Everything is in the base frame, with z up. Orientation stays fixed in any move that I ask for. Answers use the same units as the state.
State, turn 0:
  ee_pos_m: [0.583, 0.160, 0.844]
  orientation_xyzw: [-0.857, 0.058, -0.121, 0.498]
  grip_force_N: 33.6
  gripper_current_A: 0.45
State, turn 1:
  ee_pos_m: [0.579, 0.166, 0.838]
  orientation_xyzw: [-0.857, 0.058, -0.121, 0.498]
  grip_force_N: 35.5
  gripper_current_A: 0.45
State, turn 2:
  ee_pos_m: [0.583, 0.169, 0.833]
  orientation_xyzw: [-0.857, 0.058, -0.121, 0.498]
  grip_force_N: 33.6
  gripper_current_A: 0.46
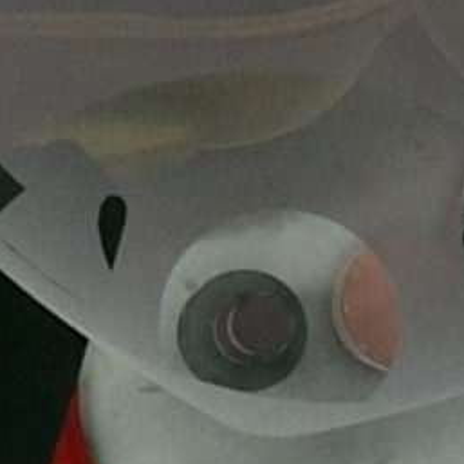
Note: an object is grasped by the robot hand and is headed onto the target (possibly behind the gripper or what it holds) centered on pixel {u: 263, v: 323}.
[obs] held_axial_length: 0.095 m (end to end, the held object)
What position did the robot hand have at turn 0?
[0.583, 0.160, 0.844]
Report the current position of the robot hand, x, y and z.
[0.583, 0.169, 0.833]
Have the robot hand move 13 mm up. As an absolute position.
[0.583, 0.169, 0.846]
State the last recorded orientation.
[-0.857, 0.058, -0.121, 0.498]
